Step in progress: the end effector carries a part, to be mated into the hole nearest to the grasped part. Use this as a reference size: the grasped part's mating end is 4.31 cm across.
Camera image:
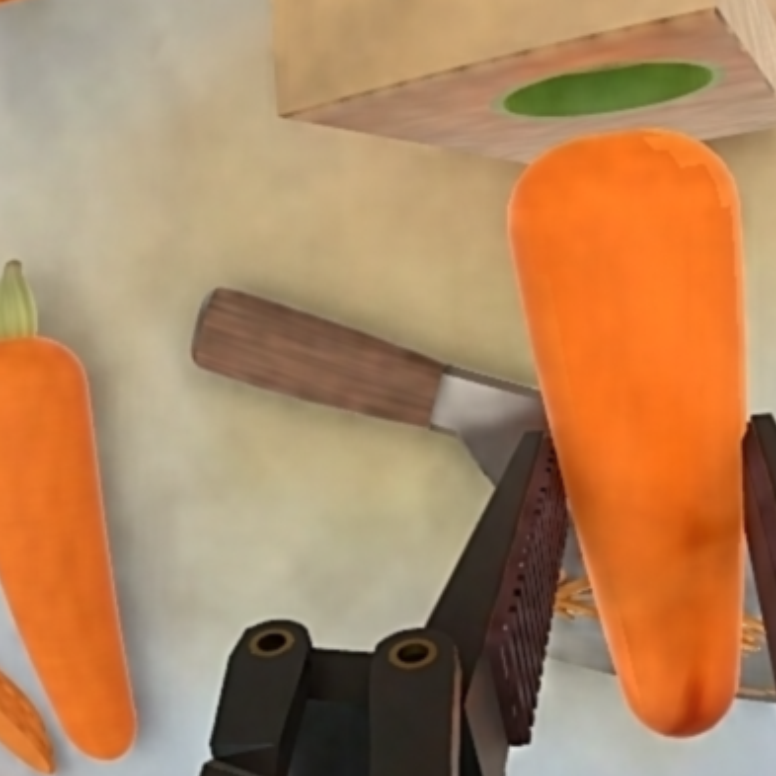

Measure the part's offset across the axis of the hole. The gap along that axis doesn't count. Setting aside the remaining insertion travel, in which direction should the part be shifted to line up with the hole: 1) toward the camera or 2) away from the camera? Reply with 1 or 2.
2
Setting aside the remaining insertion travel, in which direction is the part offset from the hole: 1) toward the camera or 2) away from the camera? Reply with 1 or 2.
1
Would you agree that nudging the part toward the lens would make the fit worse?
Yes
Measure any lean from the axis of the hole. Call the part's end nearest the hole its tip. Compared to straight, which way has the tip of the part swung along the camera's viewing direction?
Toward the camera
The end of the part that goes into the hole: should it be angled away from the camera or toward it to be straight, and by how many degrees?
Away from the camera, 8°
